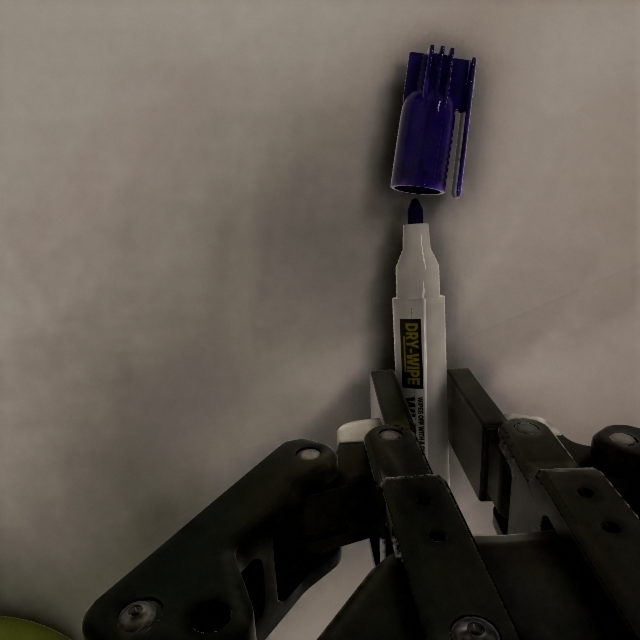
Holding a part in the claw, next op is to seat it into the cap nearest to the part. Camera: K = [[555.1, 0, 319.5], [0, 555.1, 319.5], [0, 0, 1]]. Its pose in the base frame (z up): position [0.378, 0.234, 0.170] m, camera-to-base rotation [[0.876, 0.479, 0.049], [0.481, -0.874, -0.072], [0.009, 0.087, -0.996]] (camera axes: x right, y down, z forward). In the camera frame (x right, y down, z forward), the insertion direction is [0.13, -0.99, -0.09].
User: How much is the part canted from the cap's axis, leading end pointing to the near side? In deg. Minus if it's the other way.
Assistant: 2

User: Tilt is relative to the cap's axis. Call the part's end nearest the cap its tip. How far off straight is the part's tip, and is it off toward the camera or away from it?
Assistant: 2°, toward the camera

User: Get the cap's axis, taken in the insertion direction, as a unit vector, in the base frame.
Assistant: [-0.36, 0.93, 0.00]

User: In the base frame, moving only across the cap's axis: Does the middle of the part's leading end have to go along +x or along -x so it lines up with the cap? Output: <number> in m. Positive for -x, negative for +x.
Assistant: 0.000

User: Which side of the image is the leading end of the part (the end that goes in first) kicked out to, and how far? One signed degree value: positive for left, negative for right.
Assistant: 10°

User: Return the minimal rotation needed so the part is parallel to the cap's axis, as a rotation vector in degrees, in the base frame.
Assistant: [-1, 0, -10]
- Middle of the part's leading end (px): (414, 198)
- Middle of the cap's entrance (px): (417, 190)
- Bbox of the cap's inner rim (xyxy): [394, 185, 440, 194]
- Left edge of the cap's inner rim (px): (394, 187)
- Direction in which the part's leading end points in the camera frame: [-0.05, -0.99, -0.10]
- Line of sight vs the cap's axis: 81 deg
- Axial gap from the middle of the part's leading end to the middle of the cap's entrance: 0.002 m
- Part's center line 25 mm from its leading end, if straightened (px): (402, 284)
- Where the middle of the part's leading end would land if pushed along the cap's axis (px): (415, 189)
